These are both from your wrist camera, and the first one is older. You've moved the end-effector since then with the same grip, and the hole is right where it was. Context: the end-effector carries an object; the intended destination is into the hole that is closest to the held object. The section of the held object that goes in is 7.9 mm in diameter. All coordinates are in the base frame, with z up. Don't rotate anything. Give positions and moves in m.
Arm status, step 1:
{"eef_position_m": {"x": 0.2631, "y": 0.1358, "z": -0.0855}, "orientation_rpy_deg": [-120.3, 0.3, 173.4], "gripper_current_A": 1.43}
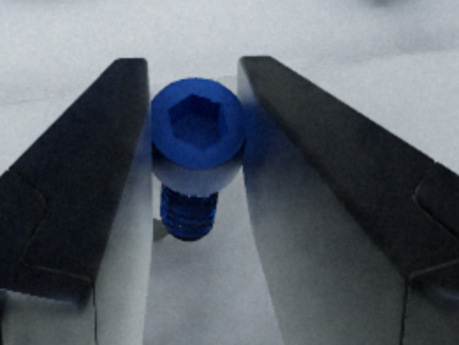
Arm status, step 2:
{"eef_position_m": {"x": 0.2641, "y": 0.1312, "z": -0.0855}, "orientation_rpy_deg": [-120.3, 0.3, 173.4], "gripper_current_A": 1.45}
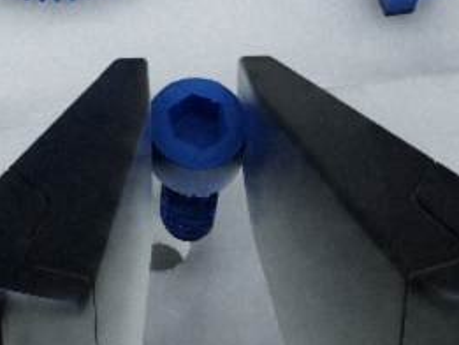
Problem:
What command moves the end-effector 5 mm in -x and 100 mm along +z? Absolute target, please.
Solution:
{"x": 0.2591, "y": 0.1312, "z": 0.0145}

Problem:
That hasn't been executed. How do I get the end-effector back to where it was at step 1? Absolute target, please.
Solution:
{"x": 0.2631, "y": 0.1358, "z": -0.0855}
